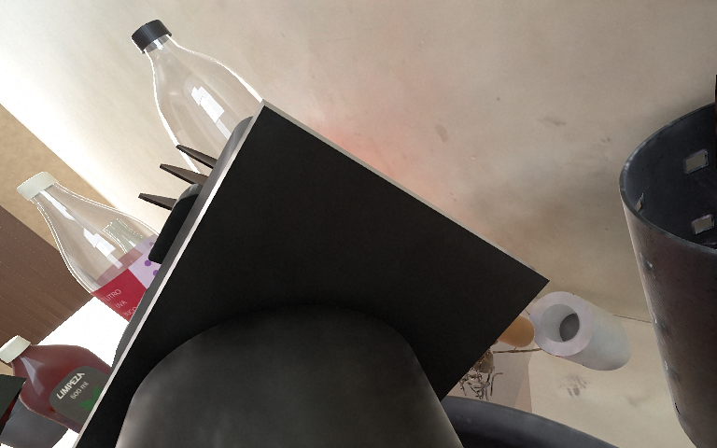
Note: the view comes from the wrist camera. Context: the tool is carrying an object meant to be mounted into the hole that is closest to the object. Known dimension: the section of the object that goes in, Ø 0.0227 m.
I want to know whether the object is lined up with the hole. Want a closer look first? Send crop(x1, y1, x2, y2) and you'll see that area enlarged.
crop(450, 280, 600, 430)
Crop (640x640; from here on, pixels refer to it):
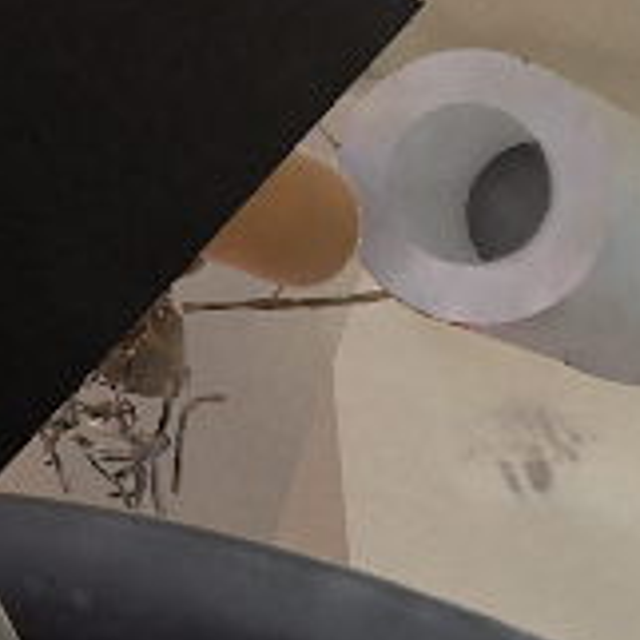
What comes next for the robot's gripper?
Tilt the object's back end 2 deg toward the bottom of the picture and 2 deg nearer to the camera, pivoting on its leading end. Shift the object 15.9 mm toward the top of the picture and 13.3 mm nearer to the camera. Then guide it straight in.
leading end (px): [306, 224]
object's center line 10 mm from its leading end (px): [270, 208]
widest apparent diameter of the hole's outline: 168 px
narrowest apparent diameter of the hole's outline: 161 px
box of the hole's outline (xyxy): [385, 102, 551, 264]
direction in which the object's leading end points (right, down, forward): [0.80, 0.40, 0.45]
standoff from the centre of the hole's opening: 15.3 mm
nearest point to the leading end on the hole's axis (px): [415, 161]
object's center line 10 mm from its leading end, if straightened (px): [271, 212]
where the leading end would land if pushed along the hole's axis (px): [357, 243]
